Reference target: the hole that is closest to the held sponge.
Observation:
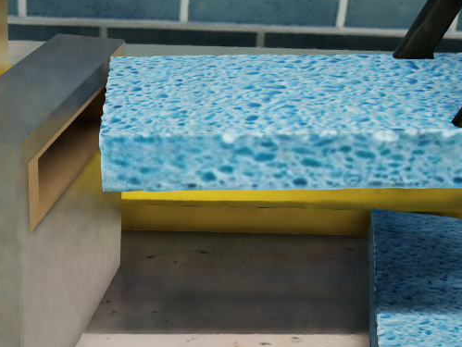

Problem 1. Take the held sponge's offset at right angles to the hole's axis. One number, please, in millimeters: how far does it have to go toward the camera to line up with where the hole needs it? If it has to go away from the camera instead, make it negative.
-8 mm
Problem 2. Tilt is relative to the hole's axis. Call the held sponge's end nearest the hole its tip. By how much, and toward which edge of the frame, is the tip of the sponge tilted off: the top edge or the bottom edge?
7° toward the bottom edge
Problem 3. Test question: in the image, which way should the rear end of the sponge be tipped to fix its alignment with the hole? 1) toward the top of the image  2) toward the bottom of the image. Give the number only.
2
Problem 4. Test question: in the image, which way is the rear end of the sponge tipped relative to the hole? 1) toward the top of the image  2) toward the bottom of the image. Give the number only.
1
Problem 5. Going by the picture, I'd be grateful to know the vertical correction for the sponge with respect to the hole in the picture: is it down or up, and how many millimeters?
Down, 8 mm
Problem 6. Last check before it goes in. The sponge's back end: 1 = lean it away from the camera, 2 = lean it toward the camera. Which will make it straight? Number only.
2
